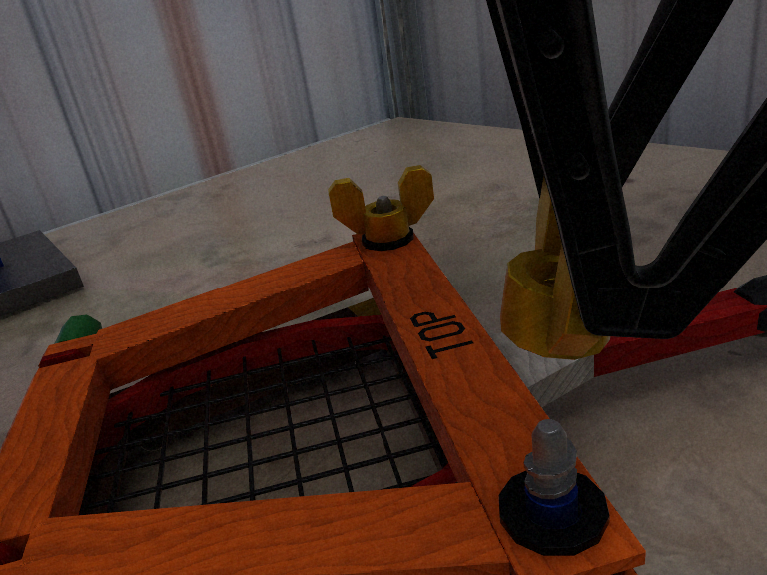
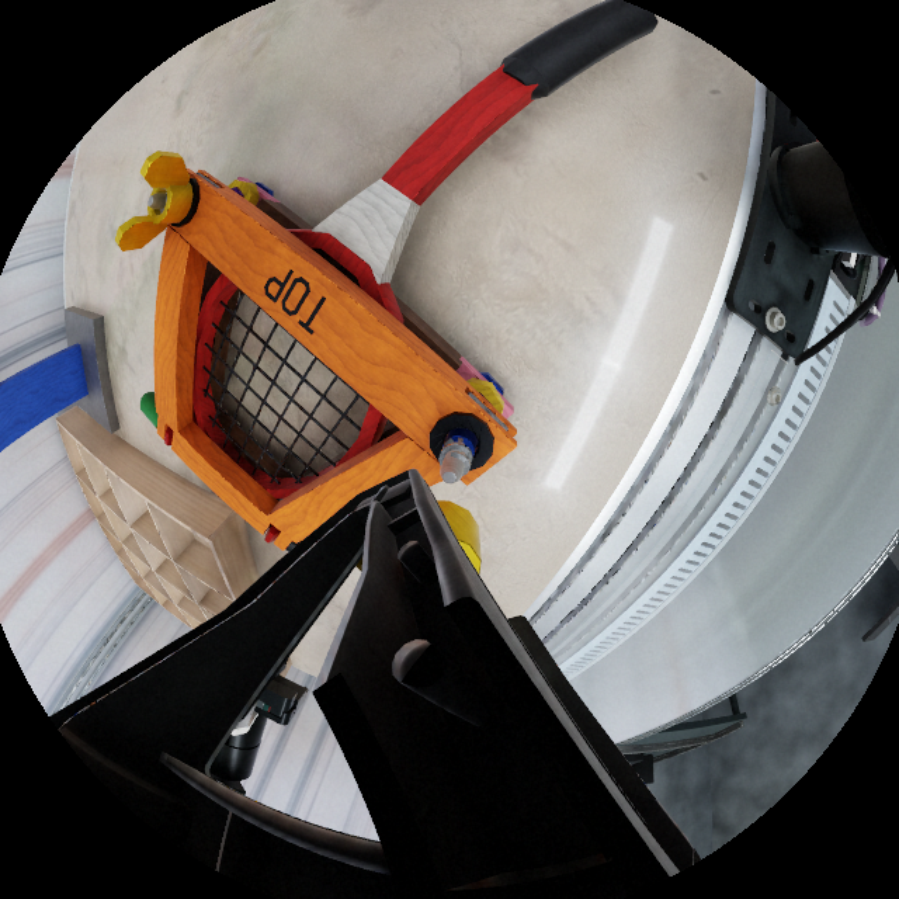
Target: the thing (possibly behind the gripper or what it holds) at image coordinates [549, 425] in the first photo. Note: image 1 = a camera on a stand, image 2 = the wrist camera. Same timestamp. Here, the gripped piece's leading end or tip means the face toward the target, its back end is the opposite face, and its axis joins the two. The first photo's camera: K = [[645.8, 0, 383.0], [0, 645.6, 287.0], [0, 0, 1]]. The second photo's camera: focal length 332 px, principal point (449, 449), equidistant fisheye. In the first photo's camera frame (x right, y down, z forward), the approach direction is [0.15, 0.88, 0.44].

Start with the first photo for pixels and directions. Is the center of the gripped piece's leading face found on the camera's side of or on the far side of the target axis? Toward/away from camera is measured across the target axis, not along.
camera's side
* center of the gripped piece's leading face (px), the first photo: (553, 330)
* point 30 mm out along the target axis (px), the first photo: (544, 313)
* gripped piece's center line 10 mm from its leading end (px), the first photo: (560, 289)
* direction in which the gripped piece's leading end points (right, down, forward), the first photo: [-0.03, 0.87, 0.48]
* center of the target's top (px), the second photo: (449, 478)
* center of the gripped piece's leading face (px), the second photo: (438, 531)
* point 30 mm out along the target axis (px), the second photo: (428, 539)
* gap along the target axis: 26.3 mm
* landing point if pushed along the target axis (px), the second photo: (454, 479)
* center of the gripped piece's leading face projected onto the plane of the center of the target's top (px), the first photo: (556, 428)
